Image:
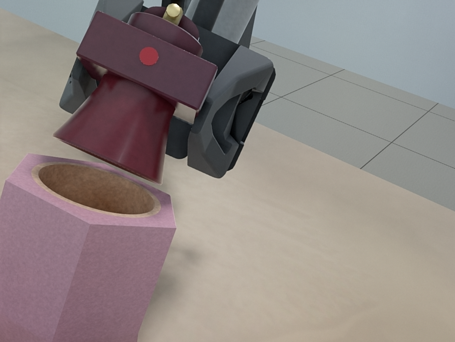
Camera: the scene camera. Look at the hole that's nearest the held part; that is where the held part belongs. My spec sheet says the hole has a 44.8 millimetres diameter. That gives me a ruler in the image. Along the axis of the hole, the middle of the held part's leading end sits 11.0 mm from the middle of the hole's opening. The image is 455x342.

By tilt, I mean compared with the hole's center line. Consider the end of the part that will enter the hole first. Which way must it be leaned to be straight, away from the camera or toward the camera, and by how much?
Away from the camera, 17°

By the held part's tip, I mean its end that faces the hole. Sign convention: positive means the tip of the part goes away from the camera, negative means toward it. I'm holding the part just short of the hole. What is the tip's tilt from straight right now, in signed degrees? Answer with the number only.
-17

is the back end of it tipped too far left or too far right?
right

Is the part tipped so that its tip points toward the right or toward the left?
Its tip points toward the left.

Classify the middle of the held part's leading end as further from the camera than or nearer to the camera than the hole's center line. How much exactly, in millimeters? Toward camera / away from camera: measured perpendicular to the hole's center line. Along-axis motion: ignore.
0.1 mm nearer
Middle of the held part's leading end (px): [107, 161]
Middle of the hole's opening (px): [98, 187]
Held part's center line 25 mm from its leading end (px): [135, 102]
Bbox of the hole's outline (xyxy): [38, 164, 155, 214]
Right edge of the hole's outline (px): [155, 204]
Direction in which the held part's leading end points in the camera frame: [-0.40, 0.91, -0.10]
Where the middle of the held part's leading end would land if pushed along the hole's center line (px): [99, 188]
